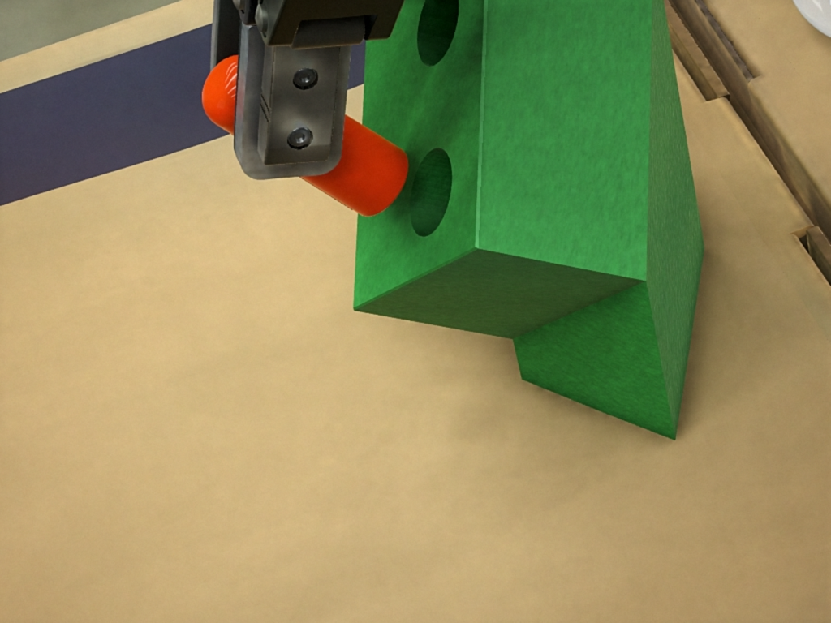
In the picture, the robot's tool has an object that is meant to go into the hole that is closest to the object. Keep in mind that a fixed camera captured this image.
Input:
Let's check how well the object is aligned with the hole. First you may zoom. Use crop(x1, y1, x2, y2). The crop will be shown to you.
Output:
crop(60, 0, 460, 400)
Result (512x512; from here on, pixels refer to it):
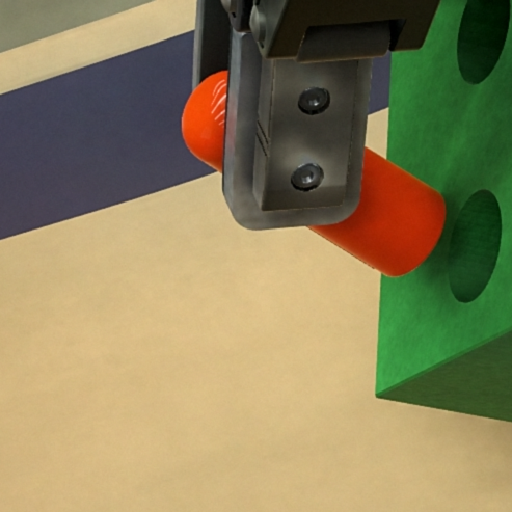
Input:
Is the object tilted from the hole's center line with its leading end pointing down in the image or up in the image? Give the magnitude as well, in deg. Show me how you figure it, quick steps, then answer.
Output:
Leading end at x=412, y=233
30 mm back along its center line: x=281, y=152
If it were straight, that would be at x=250, y=201
The difference has a component of 54.1 px up in the image
At about 6.1 px/mm, that's 54.1 / 6.1 = 8.9 mm
Its rear end leans asin(8.9 / 30) = 17° that way, so its leading end points down in the image
Final answer: Down, 17 degrees
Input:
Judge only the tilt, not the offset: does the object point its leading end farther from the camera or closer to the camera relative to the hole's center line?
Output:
Farther
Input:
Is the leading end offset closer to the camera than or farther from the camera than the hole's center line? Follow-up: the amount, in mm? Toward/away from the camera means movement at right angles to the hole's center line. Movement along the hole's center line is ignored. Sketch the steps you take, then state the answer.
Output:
Leading end at x=412, y=233, hole at x=474, y=246
Gap along the axis ≈ 8.0 mm
Pushed straight in, it lands at x=455, y=242
Its miss has a component of 19.7 px farther from the camera
Scale that way ≈ 2.56 px/mm
Offset = 19.7 / 2.56 = 7.7 mm
Final answer: Farther, 7.7 mm
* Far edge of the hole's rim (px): x=450, y=241
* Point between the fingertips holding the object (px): x=276, y=169
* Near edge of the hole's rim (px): x=499, y=251
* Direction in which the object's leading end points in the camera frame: [0.71, 0.42, 0.57]
